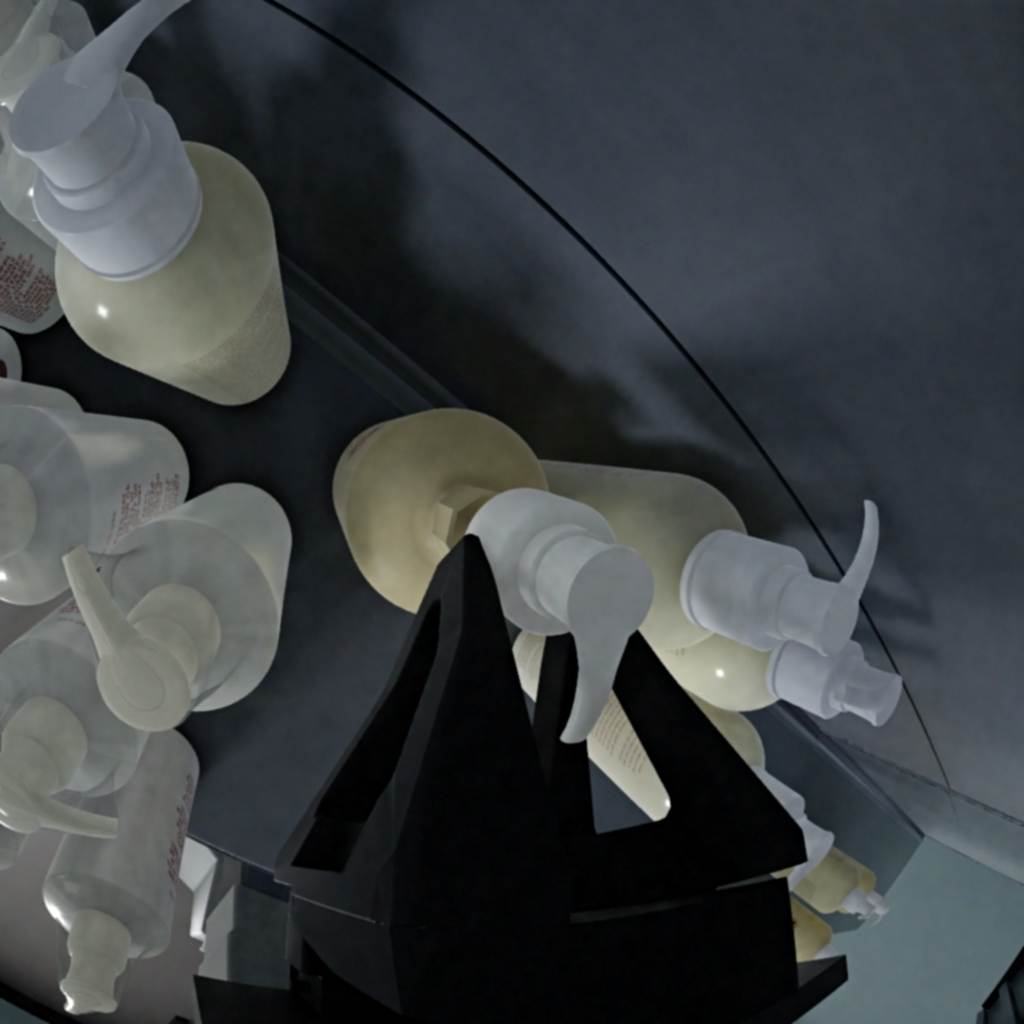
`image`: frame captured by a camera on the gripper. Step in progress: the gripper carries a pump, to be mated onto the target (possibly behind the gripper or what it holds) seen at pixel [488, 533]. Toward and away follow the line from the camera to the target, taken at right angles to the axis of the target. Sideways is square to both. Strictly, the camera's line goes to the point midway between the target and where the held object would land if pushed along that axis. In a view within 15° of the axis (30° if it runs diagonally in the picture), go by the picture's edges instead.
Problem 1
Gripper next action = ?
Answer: Move the pump 1.8 mm nearer to the camera. Then slide it straight on.
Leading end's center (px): [522, 549]
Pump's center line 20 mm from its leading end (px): [560, 570]
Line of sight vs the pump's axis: 26°
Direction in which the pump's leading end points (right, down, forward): [-0.37, -0.14, 0.92]
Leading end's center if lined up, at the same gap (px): [515, 547]
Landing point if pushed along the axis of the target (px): [494, 535]
